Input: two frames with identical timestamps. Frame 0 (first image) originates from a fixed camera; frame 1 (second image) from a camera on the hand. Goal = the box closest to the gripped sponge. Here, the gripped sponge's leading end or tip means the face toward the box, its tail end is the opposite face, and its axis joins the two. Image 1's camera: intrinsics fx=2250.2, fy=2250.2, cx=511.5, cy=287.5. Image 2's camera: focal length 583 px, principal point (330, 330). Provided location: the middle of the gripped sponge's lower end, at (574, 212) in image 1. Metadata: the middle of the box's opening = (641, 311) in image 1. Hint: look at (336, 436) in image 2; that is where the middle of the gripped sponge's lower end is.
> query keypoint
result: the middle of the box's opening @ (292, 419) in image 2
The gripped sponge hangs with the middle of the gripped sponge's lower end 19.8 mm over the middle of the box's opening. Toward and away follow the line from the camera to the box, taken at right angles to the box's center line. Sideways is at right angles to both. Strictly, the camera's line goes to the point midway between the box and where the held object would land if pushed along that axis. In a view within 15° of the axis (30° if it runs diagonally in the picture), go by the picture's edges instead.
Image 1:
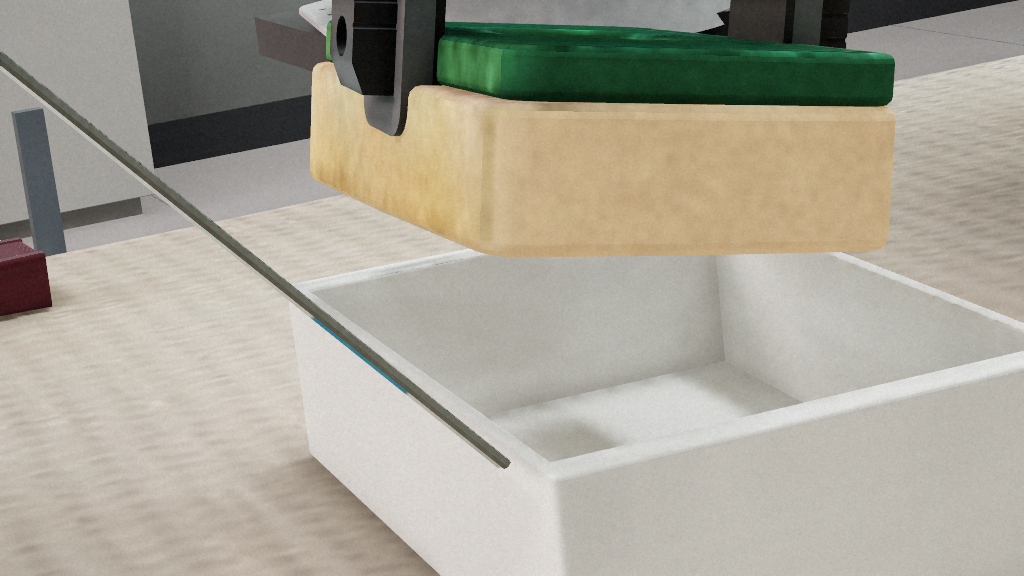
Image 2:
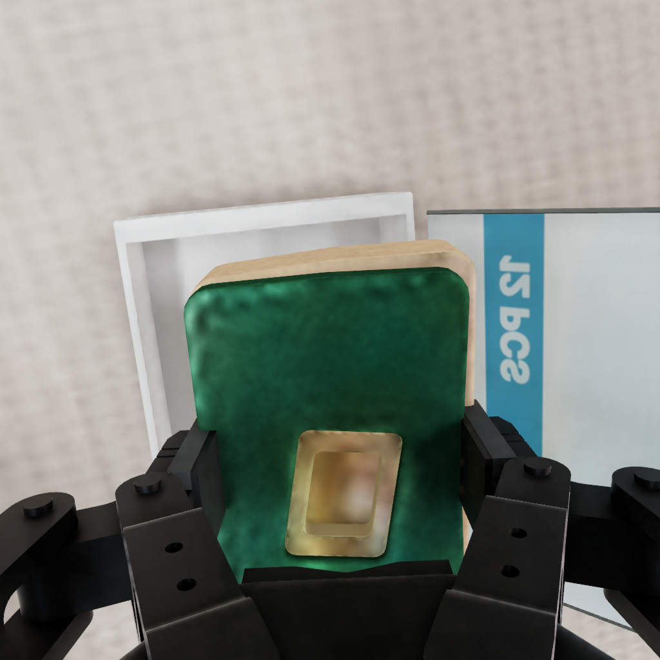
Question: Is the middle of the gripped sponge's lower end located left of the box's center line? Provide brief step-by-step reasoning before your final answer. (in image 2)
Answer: Leading end at (336, 436), box at (292, 419)
Gap along the axis ≈ 19.8 mm
Pushed straight in, it lands at (324, 413)
Its miss has a component of 32.2 px right
Scale that way ≈ 3.07 px/mm
Offset = 32.2 / 3.07 = 10.5 mm
Answer: no
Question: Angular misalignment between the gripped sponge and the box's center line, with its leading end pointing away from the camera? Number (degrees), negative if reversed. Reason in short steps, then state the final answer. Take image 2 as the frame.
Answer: If it were straight, the gripped sponge would be seen about 26° from end-on
It's seen about 27° from end-on
Its tail end leans 27 - 26 = 1° away from the camera, so its leading end points toward the camera
Answer: -1
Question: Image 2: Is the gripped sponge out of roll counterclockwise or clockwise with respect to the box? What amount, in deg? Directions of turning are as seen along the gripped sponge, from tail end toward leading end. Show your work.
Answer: Across its leading end, its midline runs from (217, 443) to (455, 430)
Matched to the box, that would run from (217, 445) to (455, 428)
So it's rolled about 1° clockwise
Answer: 1° clockwise
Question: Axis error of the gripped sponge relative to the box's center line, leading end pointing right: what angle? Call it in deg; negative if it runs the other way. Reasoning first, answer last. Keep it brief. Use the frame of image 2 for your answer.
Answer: Leading end at (336, 436)
30 mm back along its center line: (338, 493)
If it were straight, that would be at (359, 485)
The difference has a component of 22.7 px left
At about 4.08 px/mm, that's 22.7 / 4.08 = 5.6 mm
Its tail end leans asin(5.6 / 30) = 11° that way, so its leading end points right
Answer: 11
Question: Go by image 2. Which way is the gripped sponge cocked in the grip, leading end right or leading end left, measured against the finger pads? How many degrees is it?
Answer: 0°
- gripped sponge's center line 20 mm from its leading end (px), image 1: (579, 93)
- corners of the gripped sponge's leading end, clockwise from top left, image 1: (290, 176), (637, 178), (926, 255), (485, 259)
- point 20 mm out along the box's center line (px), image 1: (630, 199)
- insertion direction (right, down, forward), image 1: [0.11, 0.96, 0.26]
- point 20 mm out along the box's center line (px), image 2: (300, 444)
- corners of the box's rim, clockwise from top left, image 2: (126, 241), (410, 216), (425, 560), (183, 606)
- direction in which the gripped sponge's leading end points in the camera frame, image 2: [-0.01, -0.29, 0.96]
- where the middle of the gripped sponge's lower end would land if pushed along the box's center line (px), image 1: (586, 323)
